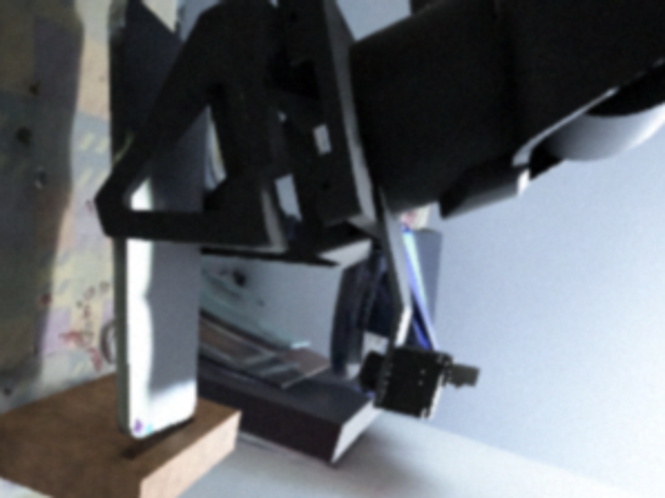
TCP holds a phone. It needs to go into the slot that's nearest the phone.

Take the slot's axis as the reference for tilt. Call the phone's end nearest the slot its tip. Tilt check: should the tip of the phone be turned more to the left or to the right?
left
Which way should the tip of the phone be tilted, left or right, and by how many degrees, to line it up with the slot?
Left, 6 degrees
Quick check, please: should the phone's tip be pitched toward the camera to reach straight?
No
